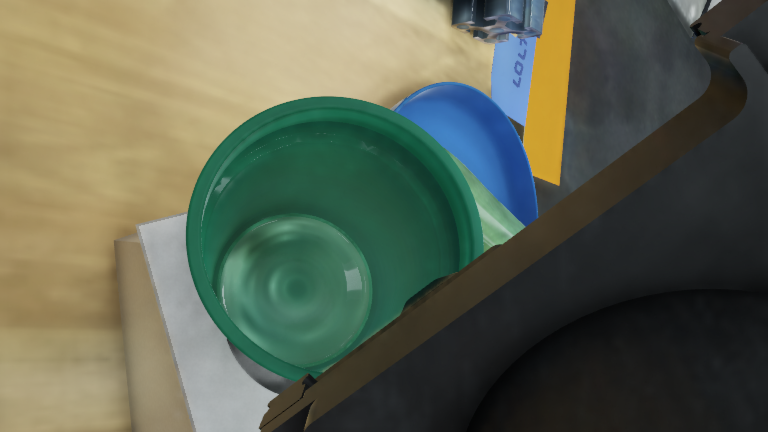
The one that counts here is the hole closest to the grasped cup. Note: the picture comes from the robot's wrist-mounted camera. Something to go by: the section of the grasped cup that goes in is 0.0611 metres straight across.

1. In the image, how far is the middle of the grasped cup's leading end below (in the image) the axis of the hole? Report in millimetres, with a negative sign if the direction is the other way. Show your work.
Leading end at (296, 289), hole at (310, 310)
Gap along the axis ≈ 0.9 mm
Pushed straight in, it lands at (296, 289)
Its miss has a component of 20.4 px up in the image
Scale that way ≈ 2.78 px/mm
Offset = 20.4 / 2.78 = 7.3 mm
Answer: -7.3
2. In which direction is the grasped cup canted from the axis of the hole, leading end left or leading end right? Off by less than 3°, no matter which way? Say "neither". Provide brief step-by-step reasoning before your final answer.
Leading end at (296, 289)
50 mm back along its center line: (321, 259)
If it were straight, that would be at (323, 263)
The difference has a component of 2.2 px left
At about 3.39 px/mm, that's 2.2 / 3.39 = 0.6 mm
Its back end leans asin(0.6 / 50) = 1° that way, so its leading end points right
Answer: neither
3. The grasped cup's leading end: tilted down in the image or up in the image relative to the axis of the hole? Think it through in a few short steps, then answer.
Leading end at (296, 289)
50 mm back along its center line: (321, 259)
If it were straight, that would be at (323, 263)
The difference has a component of 4.5 px up in the image
At about 3.38 px/mm, that's 4.5 / 3.38 = 1.3 mm
Its back end leans asin(1.3 / 50) = 1° that way, so its leading end points down in the image
Answer: Down
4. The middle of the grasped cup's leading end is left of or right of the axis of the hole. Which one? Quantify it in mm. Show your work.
Leading end at (296, 289), hole at (310, 310)
Gap along the axis ≈ 0.9 mm
Pushed straight in, it lands at (296, 289)
Its miss has a component of 15.3 px left
Scale that way ≈ 2.77 px/mm
Offset = 15.3 / 2.77 = 5.5 mm
Answer: Left, 5.5 mm
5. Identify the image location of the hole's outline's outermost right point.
(393, 313)
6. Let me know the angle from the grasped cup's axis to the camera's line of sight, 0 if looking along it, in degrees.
13°
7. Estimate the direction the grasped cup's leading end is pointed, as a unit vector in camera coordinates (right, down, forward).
[-0.26, 0.27, 0.93]
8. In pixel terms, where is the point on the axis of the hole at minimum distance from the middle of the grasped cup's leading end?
(311, 310)
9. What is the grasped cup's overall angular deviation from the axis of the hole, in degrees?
2°
